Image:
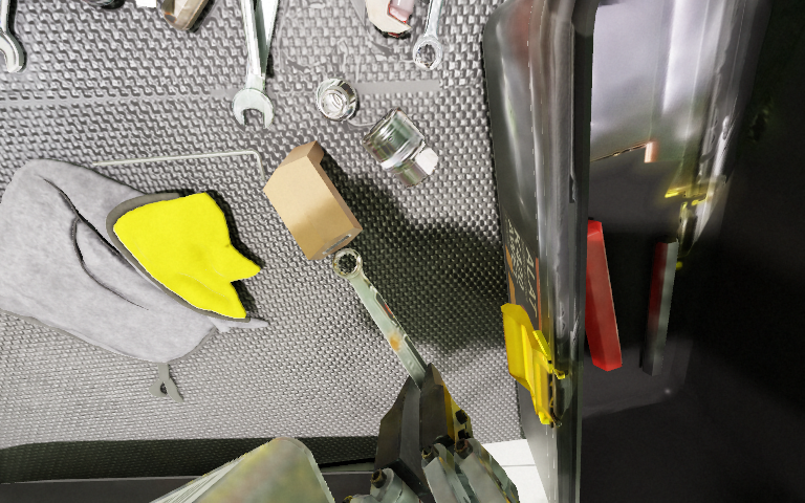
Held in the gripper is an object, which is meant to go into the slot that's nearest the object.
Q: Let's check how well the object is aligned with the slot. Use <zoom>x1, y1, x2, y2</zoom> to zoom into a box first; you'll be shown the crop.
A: <zoom>290, 210, 440, 360</zoom>
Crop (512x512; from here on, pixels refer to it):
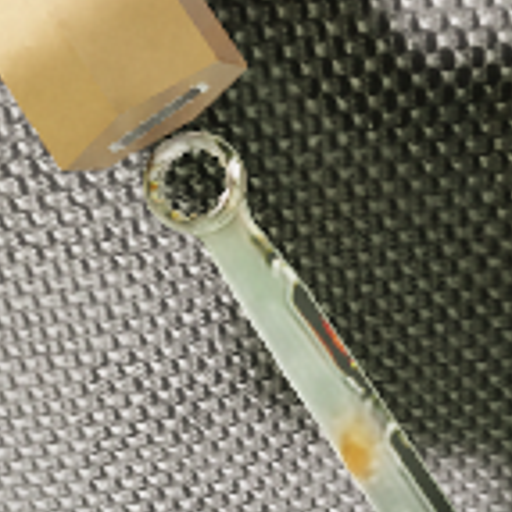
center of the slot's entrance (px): x=158, y=117

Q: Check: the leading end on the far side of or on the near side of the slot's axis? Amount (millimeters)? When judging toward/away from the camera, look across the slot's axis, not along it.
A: Hard to tell from this view: probably between 2.0 mm to the near side and 10.0 mm to the far side. A closer look or another angle would help.

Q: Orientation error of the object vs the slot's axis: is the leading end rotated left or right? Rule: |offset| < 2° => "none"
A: none
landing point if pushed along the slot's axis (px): x=156, y=122
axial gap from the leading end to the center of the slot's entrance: 3.4 mm
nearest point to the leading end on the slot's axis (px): x=170, y=135
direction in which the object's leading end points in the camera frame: [-0.54, -0.83, 0.12]
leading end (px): x=168, y=140
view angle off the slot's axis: 77.9°

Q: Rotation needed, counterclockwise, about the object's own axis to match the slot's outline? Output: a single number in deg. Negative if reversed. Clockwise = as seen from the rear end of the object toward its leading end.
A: +9.2
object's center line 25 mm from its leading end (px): x=252, y=274
